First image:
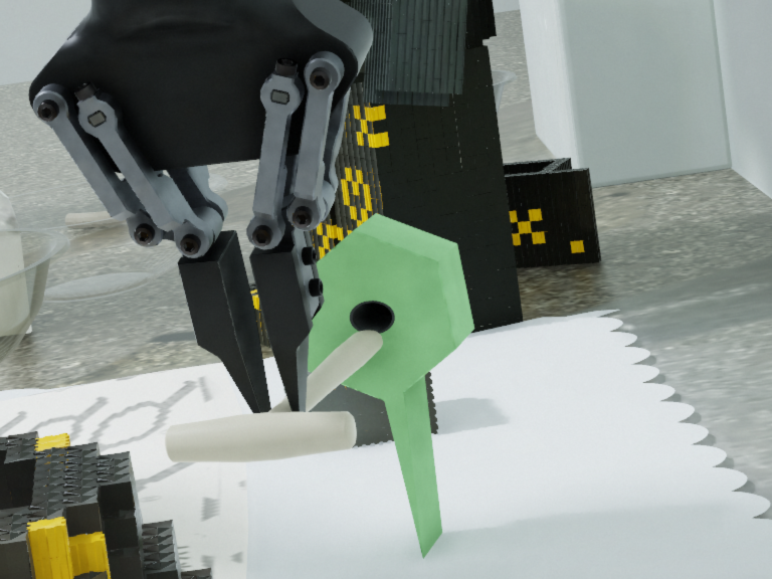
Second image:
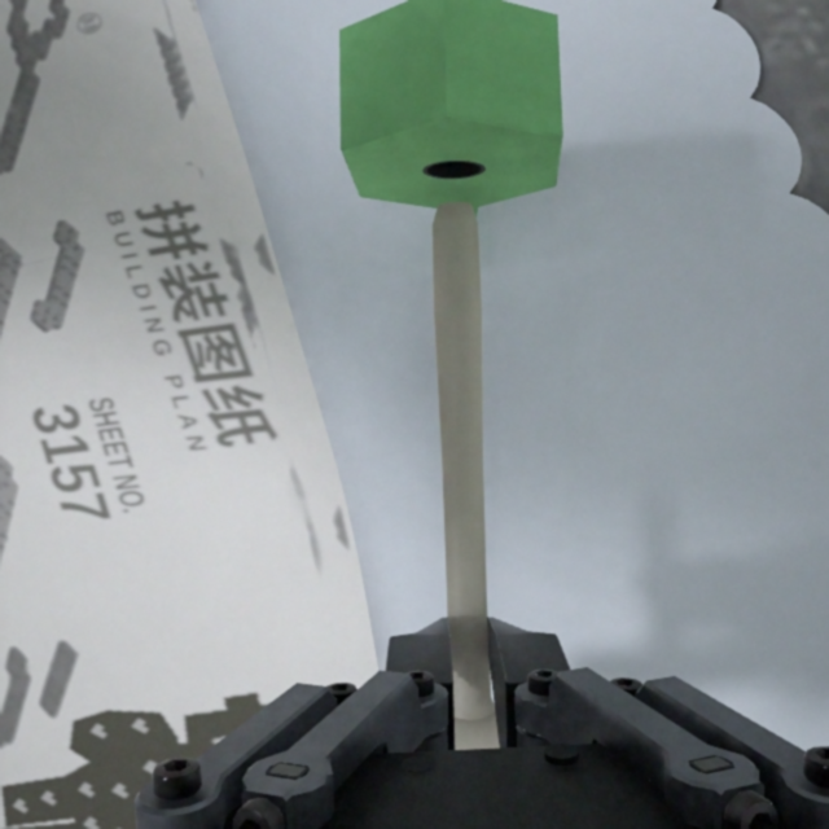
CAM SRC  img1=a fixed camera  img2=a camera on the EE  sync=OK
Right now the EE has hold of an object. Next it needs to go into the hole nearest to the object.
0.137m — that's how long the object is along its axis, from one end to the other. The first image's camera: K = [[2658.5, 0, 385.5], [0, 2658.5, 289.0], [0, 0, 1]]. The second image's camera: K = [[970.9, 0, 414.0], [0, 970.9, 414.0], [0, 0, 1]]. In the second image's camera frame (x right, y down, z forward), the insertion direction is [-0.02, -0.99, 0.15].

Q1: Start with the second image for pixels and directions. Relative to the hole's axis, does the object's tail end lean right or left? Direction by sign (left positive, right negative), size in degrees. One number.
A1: 0
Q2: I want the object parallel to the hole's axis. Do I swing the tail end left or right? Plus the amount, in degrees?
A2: 0°
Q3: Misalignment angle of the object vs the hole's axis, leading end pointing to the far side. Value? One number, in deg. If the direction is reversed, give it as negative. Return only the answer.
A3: 1
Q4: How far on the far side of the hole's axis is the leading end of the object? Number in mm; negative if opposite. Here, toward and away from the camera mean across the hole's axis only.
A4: 5.7
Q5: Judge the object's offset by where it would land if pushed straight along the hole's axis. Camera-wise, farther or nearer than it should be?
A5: Farther
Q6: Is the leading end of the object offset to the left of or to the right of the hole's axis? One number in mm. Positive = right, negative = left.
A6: -0.1
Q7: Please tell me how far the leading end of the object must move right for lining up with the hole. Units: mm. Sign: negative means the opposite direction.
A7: 0.1
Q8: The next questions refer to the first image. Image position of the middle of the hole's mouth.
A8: (372, 317)
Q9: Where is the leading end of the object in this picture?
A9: (370, 338)
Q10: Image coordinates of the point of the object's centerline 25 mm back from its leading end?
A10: (351, 355)
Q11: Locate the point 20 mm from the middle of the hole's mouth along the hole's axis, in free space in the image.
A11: (357, 331)
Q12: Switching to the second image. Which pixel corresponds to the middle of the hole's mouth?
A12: (454, 169)
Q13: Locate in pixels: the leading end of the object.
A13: (454, 202)
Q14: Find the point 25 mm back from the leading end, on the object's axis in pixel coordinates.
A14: (457, 298)
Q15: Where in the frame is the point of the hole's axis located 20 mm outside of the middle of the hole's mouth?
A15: (456, 248)
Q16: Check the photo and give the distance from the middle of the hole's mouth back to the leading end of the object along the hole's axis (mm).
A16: 6.1
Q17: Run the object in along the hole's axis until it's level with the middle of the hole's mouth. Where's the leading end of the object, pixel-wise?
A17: (453, 179)
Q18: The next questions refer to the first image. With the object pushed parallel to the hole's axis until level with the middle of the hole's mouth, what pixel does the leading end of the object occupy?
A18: (374, 334)
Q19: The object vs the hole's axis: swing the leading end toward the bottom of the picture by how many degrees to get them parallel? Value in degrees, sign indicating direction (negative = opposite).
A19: -1
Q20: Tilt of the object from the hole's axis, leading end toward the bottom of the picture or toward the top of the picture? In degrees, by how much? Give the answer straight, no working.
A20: 1° down
